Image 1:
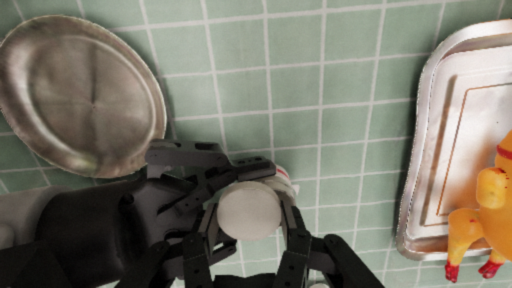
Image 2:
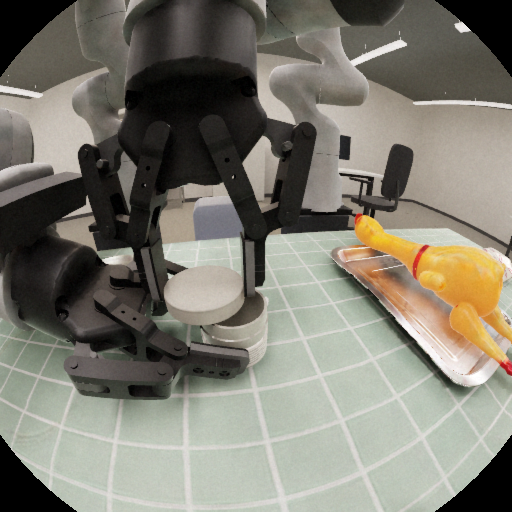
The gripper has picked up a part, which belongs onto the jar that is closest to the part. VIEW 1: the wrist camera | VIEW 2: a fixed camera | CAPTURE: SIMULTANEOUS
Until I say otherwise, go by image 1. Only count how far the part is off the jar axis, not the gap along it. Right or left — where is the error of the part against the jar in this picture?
Left

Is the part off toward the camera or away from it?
toward

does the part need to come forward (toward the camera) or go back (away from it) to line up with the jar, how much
back, 5.3 mm
